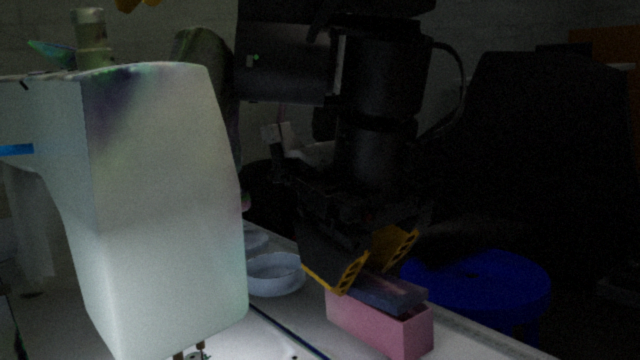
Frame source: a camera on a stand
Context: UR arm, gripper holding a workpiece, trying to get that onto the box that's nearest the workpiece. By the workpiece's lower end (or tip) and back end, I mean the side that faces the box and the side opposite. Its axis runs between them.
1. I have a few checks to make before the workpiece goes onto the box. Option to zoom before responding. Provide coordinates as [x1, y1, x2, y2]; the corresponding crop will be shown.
[280, 130, 510, 360]
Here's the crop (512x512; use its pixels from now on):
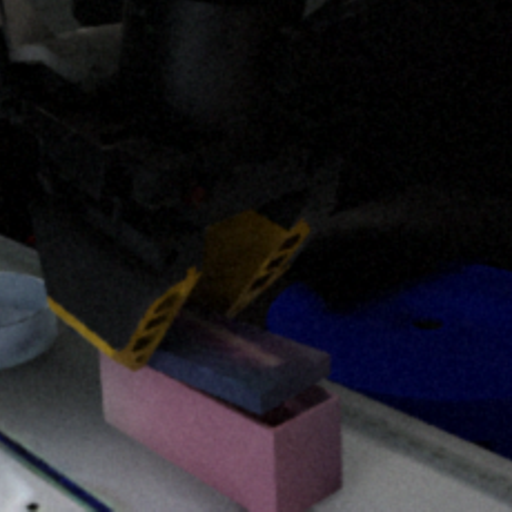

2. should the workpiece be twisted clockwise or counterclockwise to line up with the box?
clockwise

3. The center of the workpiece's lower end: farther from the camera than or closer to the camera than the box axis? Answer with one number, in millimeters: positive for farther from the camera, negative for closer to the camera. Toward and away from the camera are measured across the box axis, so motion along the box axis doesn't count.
1

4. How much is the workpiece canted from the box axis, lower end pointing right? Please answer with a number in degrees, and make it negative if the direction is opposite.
0.5

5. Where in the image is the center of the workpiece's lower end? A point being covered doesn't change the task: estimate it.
[191, 351]

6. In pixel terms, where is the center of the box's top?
[211, 365]

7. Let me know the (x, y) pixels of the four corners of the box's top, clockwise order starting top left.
[95, 339], [161, 312], [343, 396], [273, 433]

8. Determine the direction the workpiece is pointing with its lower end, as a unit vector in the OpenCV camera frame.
[0.08, 0.97, 0.24]

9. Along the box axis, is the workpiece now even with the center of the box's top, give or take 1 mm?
No

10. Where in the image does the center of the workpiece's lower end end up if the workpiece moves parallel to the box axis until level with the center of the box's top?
[192, 365]

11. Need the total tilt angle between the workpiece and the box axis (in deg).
0.8
